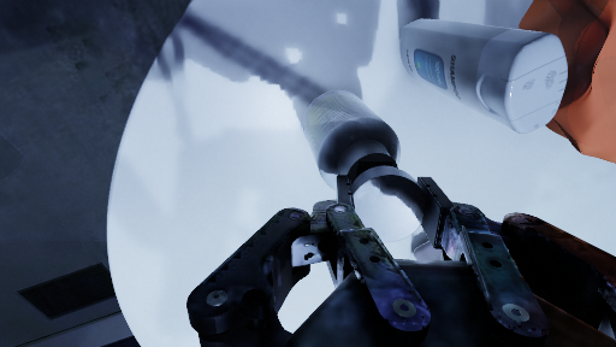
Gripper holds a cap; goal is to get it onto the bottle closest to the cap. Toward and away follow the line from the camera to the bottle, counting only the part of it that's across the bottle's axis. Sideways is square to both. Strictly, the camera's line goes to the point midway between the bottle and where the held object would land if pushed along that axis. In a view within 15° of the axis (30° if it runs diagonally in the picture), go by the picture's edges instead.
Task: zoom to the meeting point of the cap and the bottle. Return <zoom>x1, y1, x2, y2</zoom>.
<zoom>310, 120, 440, 250</zoom>
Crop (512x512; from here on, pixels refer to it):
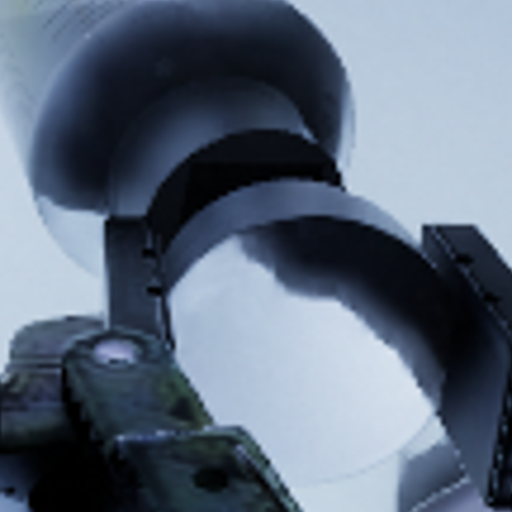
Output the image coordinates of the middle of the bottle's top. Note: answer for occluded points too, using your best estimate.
(244, 225)
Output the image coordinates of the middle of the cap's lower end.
(282, 301)
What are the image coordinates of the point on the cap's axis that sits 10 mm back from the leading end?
(294, 334)
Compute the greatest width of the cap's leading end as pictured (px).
263 px
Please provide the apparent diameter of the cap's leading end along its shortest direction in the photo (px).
230 px
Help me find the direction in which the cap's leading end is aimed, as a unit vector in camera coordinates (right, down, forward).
[0.06, -0.37, 0.93]
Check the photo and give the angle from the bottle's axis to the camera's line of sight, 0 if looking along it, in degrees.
37.8 deg
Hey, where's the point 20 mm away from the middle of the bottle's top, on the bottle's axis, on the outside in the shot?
(296, 301)
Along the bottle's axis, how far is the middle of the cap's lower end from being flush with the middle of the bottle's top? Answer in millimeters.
14 mm
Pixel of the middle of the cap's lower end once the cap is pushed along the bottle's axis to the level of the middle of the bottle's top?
(247, 248)
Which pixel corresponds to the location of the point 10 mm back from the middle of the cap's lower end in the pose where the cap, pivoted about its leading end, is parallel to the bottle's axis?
(310, 343)
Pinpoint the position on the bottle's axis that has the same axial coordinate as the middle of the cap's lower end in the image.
(280, 277)
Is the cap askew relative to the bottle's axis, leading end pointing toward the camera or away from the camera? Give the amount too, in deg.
Away, 14.4 deg
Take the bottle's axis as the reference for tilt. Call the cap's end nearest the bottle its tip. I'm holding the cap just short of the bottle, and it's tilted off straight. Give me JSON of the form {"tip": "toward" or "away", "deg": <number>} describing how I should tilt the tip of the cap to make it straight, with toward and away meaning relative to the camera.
{"tip": "toward", "deg": 14.4}
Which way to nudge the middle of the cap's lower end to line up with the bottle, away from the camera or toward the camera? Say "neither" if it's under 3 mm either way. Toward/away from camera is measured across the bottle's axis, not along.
Toward
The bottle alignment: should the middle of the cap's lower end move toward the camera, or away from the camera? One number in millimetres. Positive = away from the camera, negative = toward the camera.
-4
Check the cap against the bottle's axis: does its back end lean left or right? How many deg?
Left, 6.1 deg
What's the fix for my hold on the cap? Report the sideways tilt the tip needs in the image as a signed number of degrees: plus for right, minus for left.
-6.1°
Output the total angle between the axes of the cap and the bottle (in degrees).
15.6 deg
